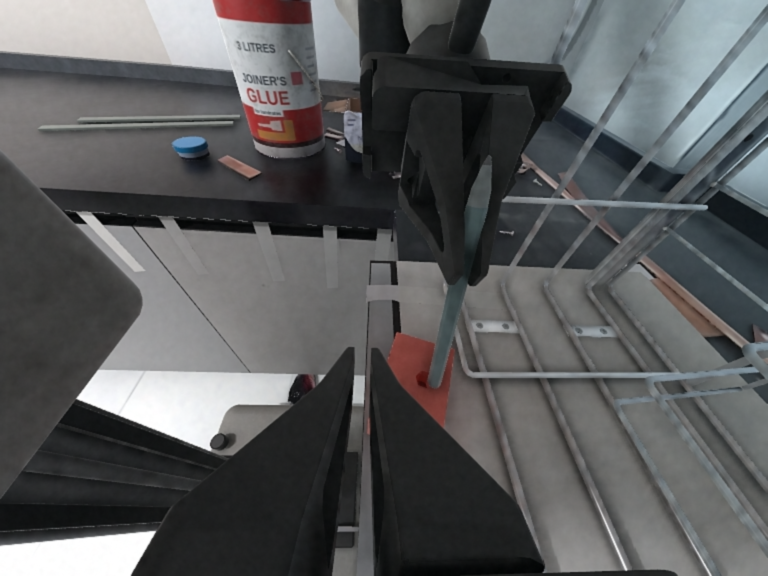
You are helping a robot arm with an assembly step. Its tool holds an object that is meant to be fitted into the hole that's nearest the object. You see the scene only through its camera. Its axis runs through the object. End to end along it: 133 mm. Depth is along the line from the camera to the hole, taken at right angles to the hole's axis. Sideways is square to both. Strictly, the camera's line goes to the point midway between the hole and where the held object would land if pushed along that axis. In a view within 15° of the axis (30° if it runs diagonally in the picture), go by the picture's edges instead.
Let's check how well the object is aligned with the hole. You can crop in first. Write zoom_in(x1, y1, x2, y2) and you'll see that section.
zoom_in(370, 320, 470, 420)
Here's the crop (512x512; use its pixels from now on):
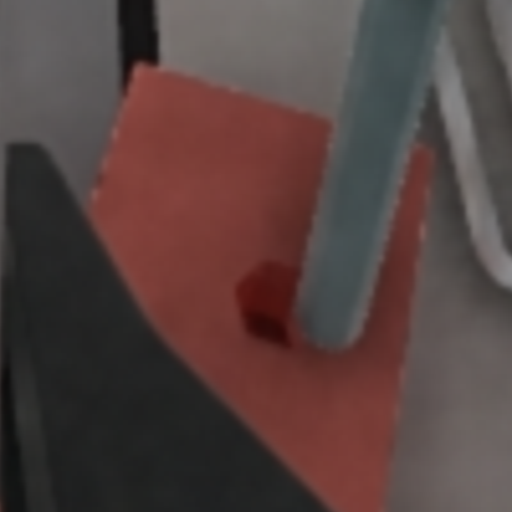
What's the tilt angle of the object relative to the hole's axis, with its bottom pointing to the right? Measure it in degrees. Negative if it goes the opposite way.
9
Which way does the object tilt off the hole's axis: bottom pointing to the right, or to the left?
right
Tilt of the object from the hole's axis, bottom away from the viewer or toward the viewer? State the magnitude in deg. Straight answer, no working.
13° toward
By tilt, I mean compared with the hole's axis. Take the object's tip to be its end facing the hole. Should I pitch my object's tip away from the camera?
Yes.
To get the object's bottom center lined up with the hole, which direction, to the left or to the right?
left
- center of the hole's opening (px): (278,303)
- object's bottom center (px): (327,323)
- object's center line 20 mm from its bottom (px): (353,216)
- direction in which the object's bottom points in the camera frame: [-0.05, 0.84, 0.54]
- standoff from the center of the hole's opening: 3.5 mm
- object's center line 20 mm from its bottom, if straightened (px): (363,258)
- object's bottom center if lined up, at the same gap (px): (282,292)
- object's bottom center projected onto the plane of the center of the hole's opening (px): (321,333)
